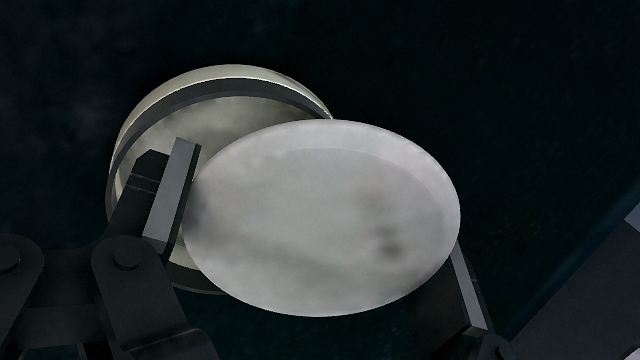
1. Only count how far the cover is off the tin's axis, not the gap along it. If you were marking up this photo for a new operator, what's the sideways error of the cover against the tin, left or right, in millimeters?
Right, 20.2 mm
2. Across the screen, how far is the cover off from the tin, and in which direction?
20.2 mm to the right
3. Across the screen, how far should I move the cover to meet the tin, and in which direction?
20.2 mm to the left
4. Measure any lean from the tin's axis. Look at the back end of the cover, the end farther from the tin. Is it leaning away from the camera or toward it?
Away
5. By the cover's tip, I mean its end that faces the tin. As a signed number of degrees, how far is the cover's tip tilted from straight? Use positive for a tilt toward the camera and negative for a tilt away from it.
+5°
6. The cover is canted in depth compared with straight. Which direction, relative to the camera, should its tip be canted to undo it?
Away from the camera
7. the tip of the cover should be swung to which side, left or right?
left
